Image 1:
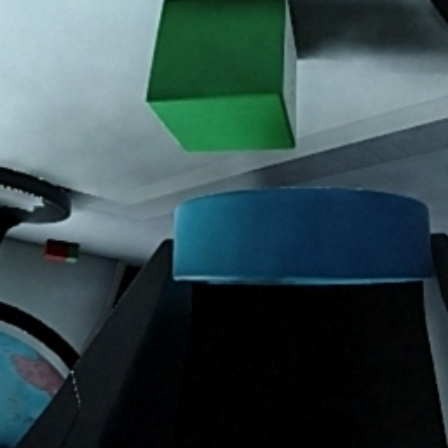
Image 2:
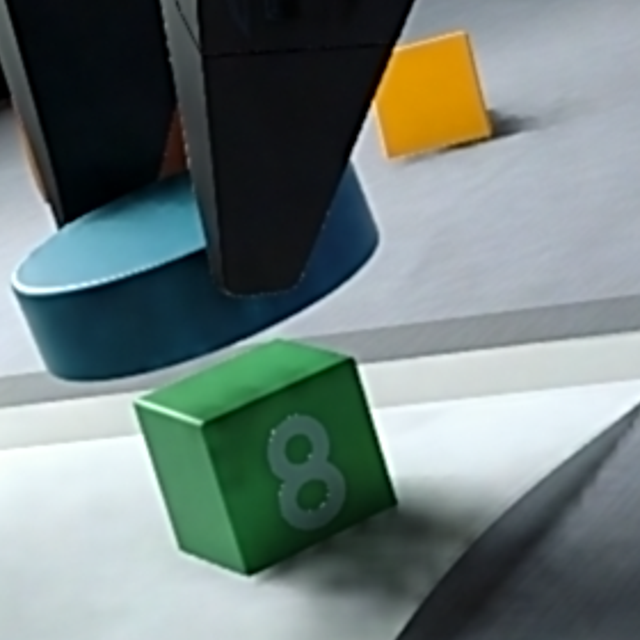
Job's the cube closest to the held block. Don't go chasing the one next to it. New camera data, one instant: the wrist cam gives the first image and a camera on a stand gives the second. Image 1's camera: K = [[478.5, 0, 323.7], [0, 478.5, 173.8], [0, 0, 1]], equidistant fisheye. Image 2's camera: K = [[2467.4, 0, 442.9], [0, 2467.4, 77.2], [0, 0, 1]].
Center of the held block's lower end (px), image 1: (302, 213)
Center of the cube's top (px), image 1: (226, 128)
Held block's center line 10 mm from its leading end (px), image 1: (302, 261)
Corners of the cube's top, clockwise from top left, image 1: (141, 102), (283, 94), (297, 150), (184, 154)
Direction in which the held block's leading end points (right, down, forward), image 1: [-0.01, -0.97, 0.24]
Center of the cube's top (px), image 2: (241, 377)
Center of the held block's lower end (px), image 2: (214, 301)
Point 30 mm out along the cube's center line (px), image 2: (183, 192)
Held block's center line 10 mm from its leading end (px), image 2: (189, 238)
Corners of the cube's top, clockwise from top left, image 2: (127, 400), (278, 334), (358, 354), (199, 425)
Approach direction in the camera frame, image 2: [0.27, 0.95, 0.18]
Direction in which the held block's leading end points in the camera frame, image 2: [0.34, 0.92, 0.21]
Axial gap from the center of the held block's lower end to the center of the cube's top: 16.6 mm
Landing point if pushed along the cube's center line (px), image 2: (247, 407)
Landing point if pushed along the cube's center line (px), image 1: (302, 138)
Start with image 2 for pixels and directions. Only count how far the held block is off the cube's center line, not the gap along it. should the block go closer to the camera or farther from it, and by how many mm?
farther from the camera, 16.6 mm
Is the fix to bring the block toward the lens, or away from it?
Away from the lens, 16.6 mm.
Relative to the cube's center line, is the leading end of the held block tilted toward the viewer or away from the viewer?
Away
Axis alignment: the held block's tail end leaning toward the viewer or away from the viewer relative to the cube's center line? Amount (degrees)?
1.5 deg toward
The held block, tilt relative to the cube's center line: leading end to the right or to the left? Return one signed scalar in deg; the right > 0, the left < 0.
4.5
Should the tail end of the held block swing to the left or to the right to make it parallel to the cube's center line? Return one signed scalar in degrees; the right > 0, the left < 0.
4.5
